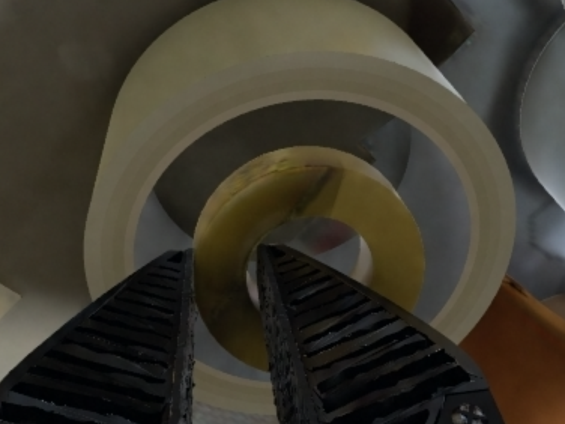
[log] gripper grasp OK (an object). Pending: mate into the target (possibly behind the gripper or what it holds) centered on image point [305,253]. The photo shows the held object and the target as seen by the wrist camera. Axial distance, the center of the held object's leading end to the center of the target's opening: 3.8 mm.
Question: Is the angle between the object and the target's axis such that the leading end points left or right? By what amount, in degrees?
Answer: 1.9° left

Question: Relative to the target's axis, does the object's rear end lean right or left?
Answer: right

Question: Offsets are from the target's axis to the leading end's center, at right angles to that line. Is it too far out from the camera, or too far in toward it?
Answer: Too far in toward the camera, 5 mm.

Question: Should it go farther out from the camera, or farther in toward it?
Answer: Farther out from the camera, 5 mm.

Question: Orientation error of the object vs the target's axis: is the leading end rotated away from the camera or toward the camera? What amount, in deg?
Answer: 7.3° away

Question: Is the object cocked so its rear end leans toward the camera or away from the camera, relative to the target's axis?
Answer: toward

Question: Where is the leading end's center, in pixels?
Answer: (302,247)

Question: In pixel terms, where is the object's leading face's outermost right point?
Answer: (406,219)

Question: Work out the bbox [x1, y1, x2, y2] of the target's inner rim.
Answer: [133, 99, 471, 383]

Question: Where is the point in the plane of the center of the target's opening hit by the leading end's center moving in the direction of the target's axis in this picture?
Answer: (299,236)
